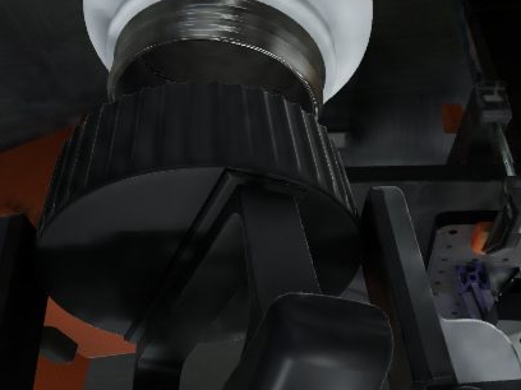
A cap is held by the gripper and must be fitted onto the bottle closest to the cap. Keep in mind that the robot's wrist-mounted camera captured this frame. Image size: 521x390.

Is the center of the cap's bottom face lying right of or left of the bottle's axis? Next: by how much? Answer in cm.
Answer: left, 0.06 cm

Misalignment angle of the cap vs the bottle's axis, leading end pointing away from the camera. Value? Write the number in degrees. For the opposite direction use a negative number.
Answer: 8

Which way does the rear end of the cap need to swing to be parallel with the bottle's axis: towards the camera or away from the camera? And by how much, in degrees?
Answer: away, 8°

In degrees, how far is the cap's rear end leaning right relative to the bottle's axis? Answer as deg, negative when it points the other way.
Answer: 7

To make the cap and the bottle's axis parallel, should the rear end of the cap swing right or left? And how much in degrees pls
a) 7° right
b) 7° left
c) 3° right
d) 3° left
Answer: b
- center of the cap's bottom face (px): (200, 185)
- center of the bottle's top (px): (213, 114)
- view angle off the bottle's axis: 51°
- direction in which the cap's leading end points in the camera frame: [-0.06, -0.65, 0.76]
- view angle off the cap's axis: 51°
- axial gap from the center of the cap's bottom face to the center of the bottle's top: 2.29 cm
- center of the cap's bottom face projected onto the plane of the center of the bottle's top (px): (211, 112)
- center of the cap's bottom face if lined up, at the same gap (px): (203, 186)
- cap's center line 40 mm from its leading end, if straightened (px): (174, 362)
